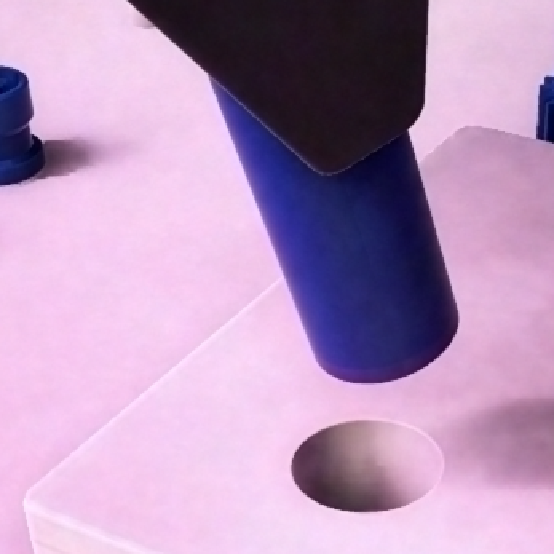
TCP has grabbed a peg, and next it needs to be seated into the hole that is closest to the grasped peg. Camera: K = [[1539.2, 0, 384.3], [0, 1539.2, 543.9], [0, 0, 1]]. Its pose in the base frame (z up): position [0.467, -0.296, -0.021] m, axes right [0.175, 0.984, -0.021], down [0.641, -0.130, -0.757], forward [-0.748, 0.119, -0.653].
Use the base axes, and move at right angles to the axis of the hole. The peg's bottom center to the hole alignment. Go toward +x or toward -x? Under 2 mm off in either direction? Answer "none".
none
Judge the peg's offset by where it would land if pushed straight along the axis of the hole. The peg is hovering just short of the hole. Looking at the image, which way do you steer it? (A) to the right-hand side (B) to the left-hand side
B
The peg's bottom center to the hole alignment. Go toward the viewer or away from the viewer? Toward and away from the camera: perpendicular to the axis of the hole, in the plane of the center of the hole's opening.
Toward
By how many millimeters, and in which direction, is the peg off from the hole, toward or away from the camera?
1 mm away from the camera
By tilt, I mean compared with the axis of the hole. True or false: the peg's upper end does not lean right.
true
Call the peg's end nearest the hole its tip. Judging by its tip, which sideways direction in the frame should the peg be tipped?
Left
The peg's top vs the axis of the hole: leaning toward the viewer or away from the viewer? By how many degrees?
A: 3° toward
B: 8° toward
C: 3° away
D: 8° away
B
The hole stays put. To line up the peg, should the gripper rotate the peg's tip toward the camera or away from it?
Rotate the tip 8° toward the camera.
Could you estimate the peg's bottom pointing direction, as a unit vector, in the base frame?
[-0.10, 0.24, -0.97]
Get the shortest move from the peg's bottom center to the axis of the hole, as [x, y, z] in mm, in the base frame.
[1.0, -2.7, 0.0]
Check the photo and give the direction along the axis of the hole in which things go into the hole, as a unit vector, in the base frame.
[0.00, 0.00, -1.00]
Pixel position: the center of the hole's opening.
(367, 463)
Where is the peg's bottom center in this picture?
(386, 333)
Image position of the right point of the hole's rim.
(442, 461)
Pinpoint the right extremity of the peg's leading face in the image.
(460, 318)
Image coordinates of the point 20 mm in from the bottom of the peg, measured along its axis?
(336, 180)
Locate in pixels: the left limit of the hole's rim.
(291, 465)
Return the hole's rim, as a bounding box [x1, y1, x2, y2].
[292, 419, 441, 510]
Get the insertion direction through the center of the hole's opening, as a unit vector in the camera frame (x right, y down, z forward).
[0.02, 0.76, 0.65]
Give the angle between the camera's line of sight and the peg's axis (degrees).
50°
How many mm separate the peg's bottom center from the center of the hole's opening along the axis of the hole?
16 mm
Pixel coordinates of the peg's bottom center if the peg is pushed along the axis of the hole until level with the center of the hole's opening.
(389, 455)
